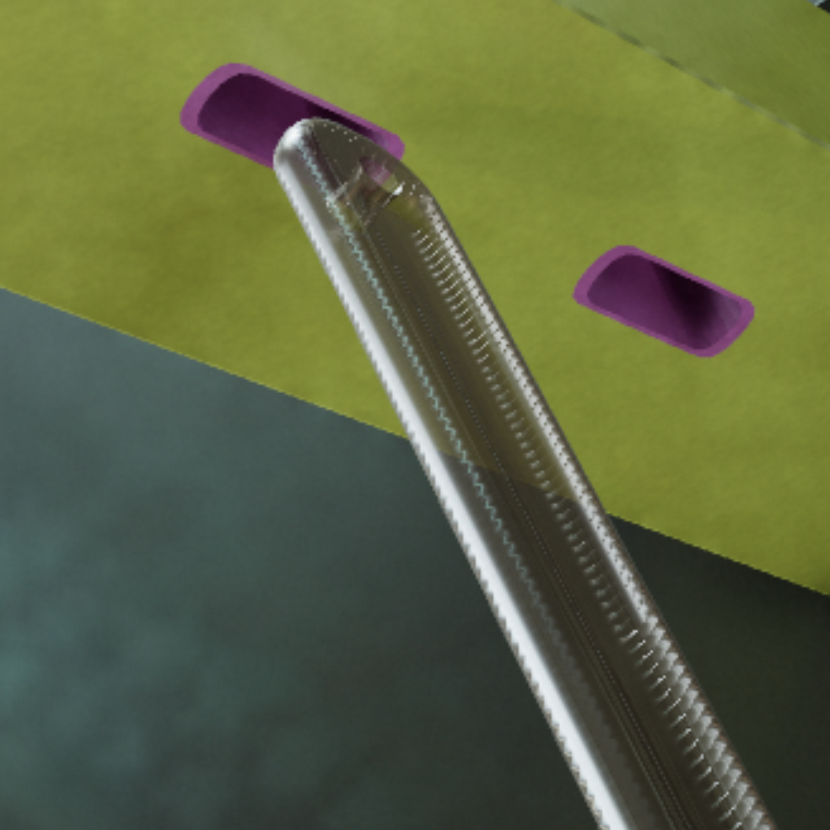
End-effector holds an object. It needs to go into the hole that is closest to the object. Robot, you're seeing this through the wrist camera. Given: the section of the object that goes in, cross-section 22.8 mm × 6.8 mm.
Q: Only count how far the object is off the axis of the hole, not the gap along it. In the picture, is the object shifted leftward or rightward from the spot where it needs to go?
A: It's shifted rightward.
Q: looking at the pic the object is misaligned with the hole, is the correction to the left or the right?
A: to the left
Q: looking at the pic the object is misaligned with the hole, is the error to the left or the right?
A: to the right
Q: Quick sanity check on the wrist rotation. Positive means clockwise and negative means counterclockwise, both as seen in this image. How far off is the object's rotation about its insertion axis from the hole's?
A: 2°
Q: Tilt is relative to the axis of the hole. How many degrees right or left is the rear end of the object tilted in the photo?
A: 4° right.
